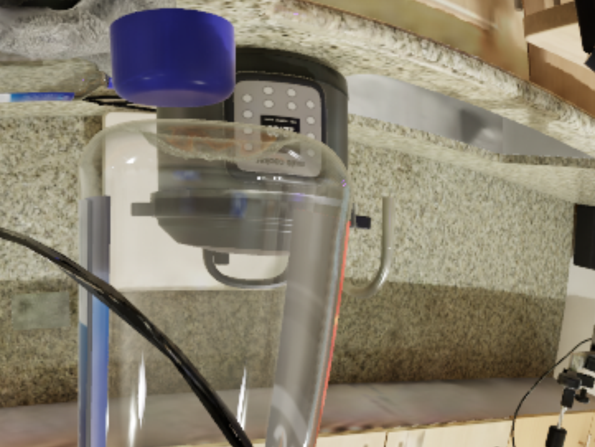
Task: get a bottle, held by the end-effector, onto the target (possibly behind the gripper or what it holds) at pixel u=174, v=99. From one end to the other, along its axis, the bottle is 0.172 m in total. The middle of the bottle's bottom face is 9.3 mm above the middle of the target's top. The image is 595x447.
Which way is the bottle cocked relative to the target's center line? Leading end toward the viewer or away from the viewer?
toward
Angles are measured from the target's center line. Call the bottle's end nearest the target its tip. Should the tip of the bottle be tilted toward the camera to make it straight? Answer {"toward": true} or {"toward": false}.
{"toward": false}
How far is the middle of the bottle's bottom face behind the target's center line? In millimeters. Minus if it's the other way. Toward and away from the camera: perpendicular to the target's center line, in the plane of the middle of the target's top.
-7.3
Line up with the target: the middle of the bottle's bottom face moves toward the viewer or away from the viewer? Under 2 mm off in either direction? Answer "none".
away
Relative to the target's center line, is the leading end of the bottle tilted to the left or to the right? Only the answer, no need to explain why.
right
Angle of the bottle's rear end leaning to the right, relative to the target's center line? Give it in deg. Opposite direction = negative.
-3
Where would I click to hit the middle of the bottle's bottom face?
(213, 130)
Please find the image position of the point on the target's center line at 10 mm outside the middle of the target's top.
(175, 136)
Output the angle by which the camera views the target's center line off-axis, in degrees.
78°
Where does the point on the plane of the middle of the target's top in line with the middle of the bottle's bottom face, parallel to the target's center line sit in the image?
(212, 94)
